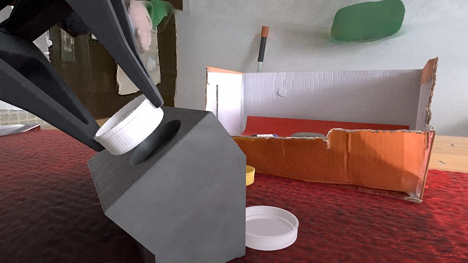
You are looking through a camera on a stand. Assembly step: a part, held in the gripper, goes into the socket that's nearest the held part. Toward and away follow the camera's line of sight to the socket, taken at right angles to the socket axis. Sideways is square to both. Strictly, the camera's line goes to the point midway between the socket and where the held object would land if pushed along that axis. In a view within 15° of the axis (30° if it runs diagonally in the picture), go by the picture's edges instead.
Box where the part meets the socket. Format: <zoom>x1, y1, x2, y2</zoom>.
<zoom>90, 80, 210, 200</zoom>
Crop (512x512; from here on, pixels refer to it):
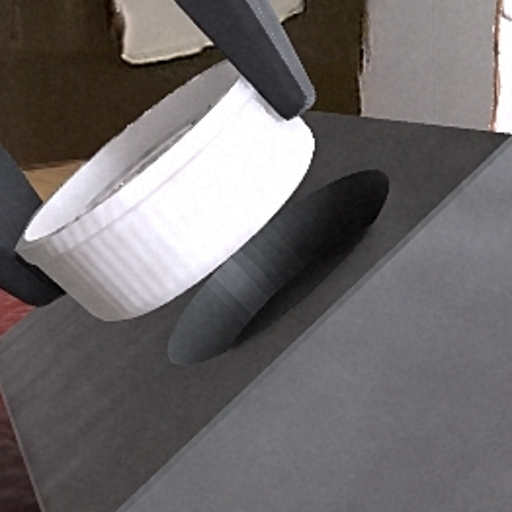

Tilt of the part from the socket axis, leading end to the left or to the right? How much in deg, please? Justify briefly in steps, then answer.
Leading end at (213, 229)
10 mm back along its center line: (155, 169)
If it were straight, that would be at (156, 169)
The difference has a component of 0.6 px to the left
At about 8.64 px/mm, that's 0.6 / 8.64 = 0.1 mm
Its rear end leans asin(0.1 / 10) = 1° that way, so its leading end points to the right
Final answer: right, 1 degree
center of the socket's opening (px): (278, 261)
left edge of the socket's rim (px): (168, 357)
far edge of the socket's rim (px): (252, 236)
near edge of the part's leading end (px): (236, 255)
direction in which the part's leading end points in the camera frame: [0.55, 0.72, 0.42]
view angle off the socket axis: 73 degrees
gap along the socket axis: 8.2 mm
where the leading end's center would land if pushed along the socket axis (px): (258, 276)
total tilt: 1 degree
